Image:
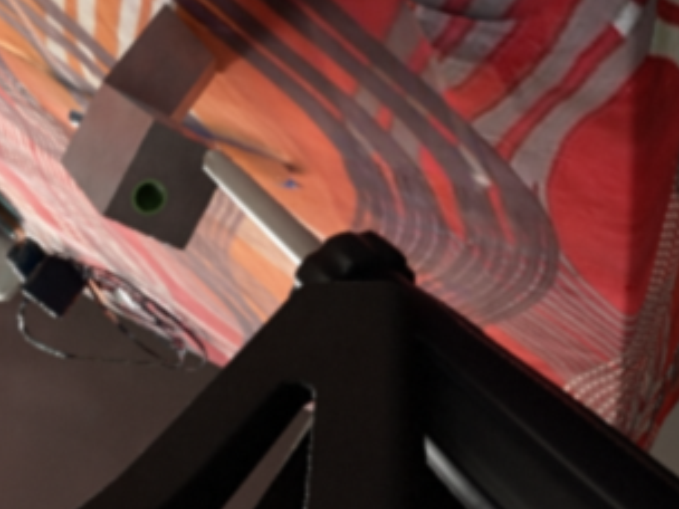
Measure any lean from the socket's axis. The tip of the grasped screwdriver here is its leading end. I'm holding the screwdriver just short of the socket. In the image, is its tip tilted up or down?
Up
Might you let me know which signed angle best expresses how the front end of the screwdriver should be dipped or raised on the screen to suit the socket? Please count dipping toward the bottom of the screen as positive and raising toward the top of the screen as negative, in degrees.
+8.3°
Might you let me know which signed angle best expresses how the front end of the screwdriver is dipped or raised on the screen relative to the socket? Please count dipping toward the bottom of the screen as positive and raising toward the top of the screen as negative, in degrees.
-8.3°
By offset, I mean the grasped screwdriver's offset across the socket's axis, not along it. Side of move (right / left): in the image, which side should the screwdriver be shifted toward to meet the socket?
Left
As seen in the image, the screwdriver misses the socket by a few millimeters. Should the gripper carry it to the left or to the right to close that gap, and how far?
To the left, 7.6 mm
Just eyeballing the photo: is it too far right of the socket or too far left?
It's too far right.
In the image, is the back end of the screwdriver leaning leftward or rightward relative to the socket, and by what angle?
Rightward, 1.5°
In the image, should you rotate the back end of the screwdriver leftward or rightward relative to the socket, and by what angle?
Leftward, 1.5°
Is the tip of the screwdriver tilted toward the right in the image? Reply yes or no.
no
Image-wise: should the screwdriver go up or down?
Down
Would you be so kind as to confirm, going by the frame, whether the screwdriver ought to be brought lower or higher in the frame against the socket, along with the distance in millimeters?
Lower, 11.2 mm
